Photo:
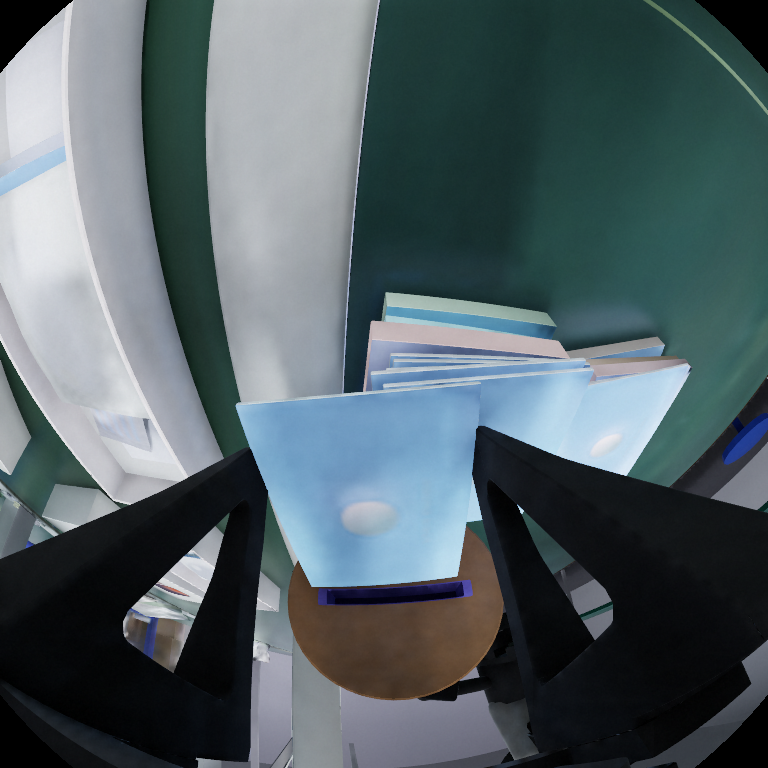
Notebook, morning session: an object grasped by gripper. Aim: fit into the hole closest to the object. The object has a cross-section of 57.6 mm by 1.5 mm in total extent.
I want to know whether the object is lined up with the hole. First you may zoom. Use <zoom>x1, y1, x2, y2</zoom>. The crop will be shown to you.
<zoom>190, 260, 560, 630</zoom>
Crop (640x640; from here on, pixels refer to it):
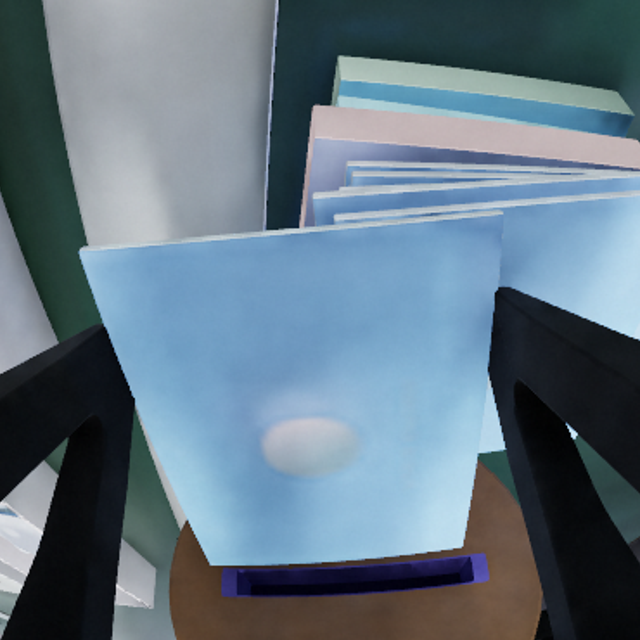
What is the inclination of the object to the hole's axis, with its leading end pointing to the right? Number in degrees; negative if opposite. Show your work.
Leading end at (335, 559)
50 mm back along its center line: (312, 419)
If it were straight, that would be at (320, 484)
The difference has a component of 9.7 px to the left
At about 6.32 px/mm, that's 9.7 / 6.32 = 1.5 mm
Its back end leans asin(1.5 / 50) = 2° that way, so its leading end points to the right
=> 2
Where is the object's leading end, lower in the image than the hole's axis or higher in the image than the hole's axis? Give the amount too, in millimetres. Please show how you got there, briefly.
Leading end at (335, 559), hole at (354, 580)
Gap along the axis ≈ 27.2 mm
Pushed straight in, it lands at (340, 581)
Its miss has a component of 1.2 px toward the bottom of the picture
Scale that way ≈ 3.46 px/mm
Offset = 1.2 / 3.46 = 0.3 mm
=> 0.3 mm lower
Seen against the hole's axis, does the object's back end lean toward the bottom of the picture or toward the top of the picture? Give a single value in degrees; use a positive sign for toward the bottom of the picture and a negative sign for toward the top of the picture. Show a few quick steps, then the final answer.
Leading end at (335, 559)
50 mm back along its center line: (312, 419)
If it were straight, that would be at (320, 484)
The difference has a component of 69.0 px toward the top of the picture
At about 5.63 px/mm, that's 69.0 / 5.63 = 12.3 mm
Its back end leans asin(12.3 / 50) = 14° that way, so its leading end points toward the bottom of the picture
=> -14
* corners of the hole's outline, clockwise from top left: (236, 570), (470, 556), (474, 581), (236, 595)
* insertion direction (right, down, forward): [0.05, 0.73, 0.68]
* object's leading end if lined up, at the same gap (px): (352, 557)
